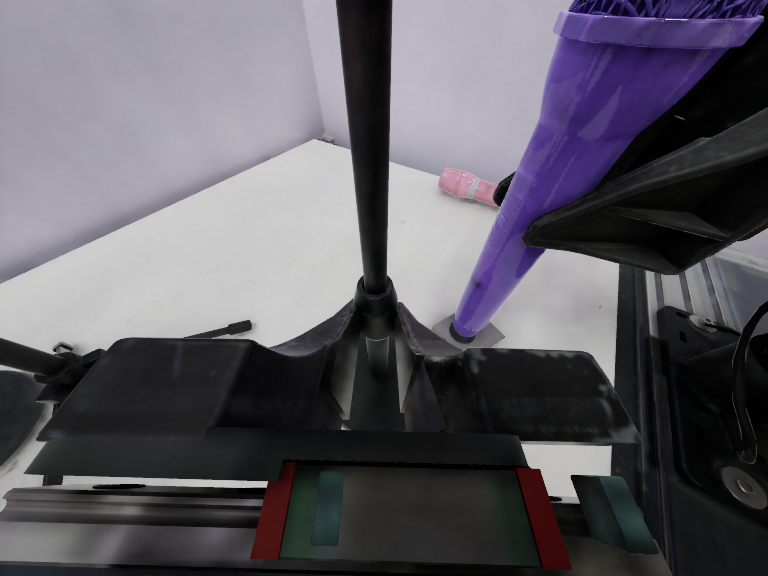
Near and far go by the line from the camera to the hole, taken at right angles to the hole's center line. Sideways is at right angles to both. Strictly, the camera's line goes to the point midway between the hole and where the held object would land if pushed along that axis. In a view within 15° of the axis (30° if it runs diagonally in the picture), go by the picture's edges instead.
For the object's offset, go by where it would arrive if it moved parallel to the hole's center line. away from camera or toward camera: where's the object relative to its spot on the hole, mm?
away from camera, 4.5 mm
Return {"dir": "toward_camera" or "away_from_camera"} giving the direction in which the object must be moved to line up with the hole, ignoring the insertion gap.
{"dir": "toward_camera"}
